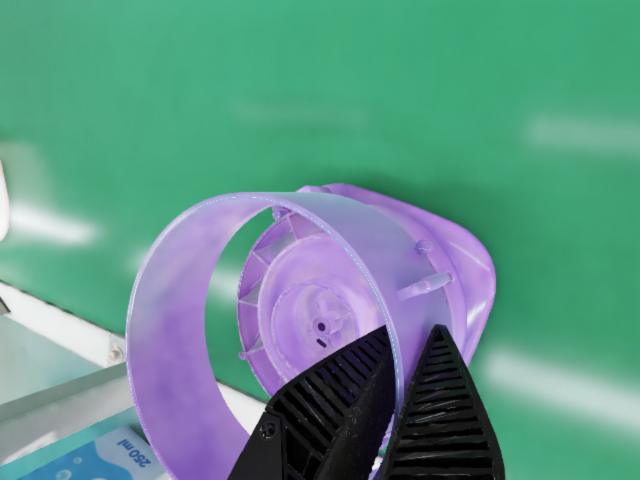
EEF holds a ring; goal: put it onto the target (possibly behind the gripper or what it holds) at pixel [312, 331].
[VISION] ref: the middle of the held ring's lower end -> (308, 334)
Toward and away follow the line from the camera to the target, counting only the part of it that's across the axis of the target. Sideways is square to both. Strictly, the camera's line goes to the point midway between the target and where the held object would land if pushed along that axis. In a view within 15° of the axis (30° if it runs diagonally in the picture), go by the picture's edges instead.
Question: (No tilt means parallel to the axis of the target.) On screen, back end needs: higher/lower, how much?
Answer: Lower, 3°
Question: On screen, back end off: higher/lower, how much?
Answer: Higher, 3°
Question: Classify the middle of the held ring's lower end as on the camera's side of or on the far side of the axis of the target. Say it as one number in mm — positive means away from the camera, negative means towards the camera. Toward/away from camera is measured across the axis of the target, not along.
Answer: -8
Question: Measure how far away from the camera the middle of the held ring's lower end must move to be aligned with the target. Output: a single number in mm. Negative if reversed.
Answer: 8
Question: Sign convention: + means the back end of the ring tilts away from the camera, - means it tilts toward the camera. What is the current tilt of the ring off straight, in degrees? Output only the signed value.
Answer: -2
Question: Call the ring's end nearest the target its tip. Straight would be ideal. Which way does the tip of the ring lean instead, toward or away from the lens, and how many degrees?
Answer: Away from the lens, 2°
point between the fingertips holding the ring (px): (427, 327)
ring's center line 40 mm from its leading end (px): (253, 355)
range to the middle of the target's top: 21.2 cm
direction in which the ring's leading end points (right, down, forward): [0.47, 0.00, 0.88]
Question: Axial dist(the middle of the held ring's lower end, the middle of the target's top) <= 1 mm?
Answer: no
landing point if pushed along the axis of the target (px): (325, 325)
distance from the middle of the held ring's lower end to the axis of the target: 8 mm
